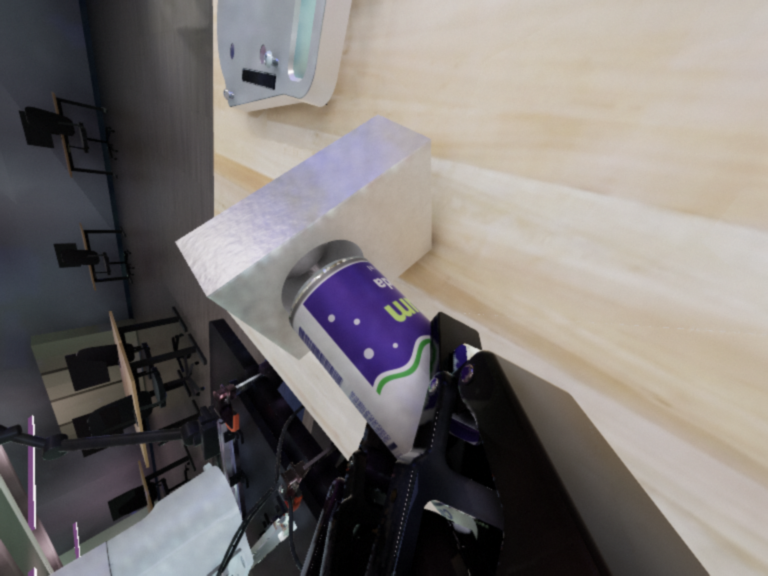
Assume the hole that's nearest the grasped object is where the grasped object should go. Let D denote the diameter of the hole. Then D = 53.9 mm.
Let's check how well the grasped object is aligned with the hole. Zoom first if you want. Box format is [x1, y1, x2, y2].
[170, 220, 460, 510]
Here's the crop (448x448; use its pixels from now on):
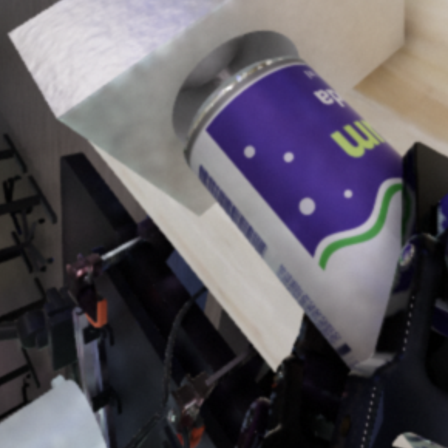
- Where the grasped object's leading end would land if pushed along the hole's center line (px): (232, 94)
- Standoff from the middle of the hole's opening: 7 mm
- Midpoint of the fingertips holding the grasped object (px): (388, 209)
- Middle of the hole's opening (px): (242, 95)
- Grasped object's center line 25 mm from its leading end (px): (288, 156)
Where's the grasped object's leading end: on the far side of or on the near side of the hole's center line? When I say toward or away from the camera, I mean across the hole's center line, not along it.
Near side
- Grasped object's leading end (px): (243, 106)
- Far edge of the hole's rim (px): (268, 123)
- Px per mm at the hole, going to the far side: 1.7
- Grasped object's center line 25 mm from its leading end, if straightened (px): (286, 152)
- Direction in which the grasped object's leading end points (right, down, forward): [-0.67, -0.67, 0.30]
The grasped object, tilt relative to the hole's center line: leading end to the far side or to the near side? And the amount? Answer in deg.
11° to the near side
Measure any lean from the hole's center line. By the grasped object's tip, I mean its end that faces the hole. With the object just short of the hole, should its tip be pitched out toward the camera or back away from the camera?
Back away from the camera
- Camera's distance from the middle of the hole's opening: 15.9 cm
